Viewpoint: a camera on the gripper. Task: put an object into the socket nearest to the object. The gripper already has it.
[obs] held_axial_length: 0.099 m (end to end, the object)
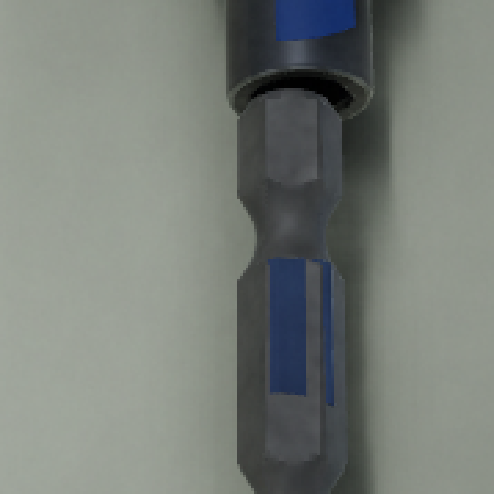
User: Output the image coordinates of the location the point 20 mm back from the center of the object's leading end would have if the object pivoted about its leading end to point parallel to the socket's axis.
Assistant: [297, 388]
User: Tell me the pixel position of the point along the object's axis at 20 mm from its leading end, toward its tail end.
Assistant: [291, 386]
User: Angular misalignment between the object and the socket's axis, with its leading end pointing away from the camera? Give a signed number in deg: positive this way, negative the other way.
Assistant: +2
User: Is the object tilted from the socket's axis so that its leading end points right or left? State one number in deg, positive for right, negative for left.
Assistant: +1
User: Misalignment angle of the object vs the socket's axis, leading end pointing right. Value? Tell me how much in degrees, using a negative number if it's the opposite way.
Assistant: +1
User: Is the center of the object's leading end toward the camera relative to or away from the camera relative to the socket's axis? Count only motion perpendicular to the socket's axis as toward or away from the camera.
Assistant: toward
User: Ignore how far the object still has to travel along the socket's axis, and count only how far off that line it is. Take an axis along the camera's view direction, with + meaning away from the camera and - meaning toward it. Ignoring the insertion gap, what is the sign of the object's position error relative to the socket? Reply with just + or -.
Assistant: -
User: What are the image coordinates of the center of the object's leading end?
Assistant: [289, 105]
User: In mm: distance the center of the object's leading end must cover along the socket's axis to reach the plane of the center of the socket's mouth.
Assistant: 2 mm
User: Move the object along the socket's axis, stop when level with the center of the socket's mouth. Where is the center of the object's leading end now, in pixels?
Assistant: [289, 82]
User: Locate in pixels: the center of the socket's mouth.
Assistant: [300, 100]
